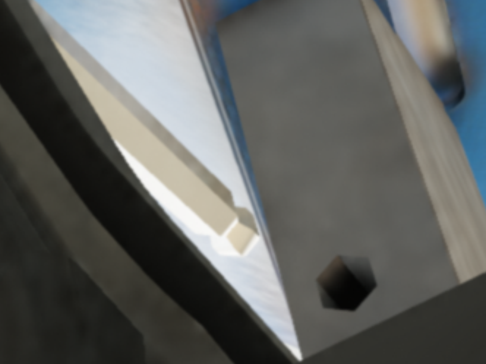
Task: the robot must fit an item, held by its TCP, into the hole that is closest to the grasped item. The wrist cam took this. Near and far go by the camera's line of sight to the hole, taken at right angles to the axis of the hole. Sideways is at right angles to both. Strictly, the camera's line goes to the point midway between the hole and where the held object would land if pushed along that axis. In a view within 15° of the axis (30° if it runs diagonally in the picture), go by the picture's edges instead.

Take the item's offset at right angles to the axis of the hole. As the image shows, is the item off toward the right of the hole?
No

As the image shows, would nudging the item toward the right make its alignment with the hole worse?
No

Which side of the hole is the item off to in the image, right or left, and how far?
Left, 5 mm

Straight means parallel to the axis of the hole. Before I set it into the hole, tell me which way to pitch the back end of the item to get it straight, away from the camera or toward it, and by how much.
Away from the camera by 4°

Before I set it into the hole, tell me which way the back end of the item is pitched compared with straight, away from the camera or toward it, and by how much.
Toward the camera by 4°

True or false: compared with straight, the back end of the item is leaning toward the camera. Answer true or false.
true
